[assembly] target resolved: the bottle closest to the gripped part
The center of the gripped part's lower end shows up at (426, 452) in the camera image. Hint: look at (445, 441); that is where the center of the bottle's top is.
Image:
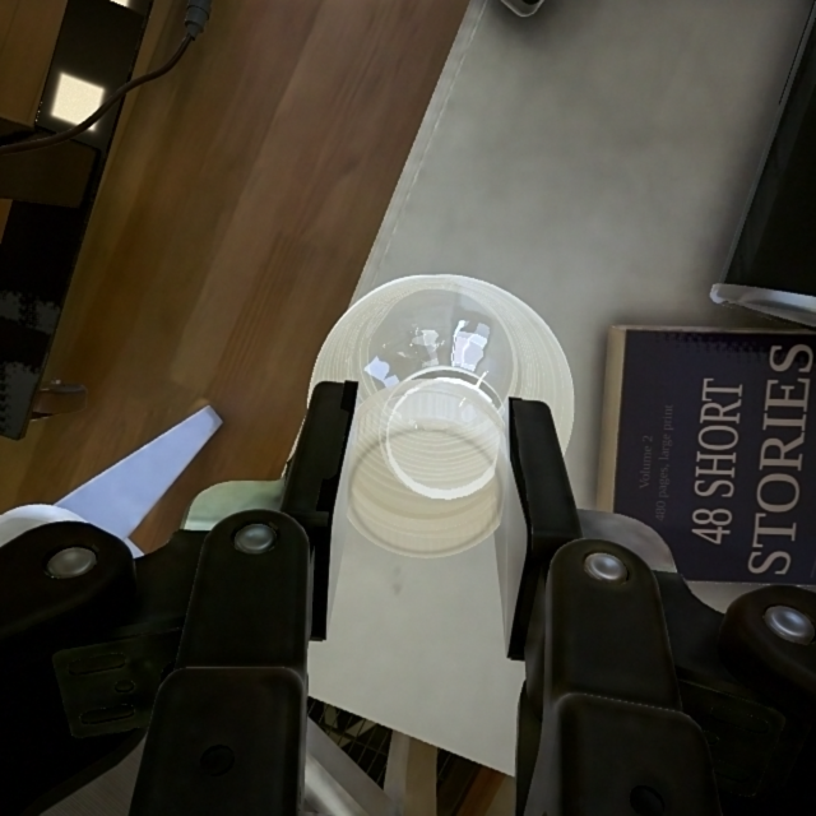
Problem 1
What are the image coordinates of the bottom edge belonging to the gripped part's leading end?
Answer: (426, 519)
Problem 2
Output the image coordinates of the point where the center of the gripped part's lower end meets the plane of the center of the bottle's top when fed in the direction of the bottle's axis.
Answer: (425, 438)
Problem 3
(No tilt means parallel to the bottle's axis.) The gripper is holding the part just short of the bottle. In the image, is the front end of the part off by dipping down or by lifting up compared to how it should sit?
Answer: up
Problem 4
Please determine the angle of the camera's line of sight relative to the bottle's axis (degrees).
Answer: 11.0°
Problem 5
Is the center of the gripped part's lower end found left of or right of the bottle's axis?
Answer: Left
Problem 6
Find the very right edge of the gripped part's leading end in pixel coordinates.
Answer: (510, 454)
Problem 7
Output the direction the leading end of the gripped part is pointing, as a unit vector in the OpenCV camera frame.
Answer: [0.03, -0.50, 0.87]
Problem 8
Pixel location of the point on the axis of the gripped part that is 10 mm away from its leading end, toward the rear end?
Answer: (425, 488)
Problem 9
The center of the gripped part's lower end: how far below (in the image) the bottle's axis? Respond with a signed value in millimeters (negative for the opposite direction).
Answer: -0.5
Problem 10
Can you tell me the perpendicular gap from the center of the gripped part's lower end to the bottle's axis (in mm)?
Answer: 3.6 mm
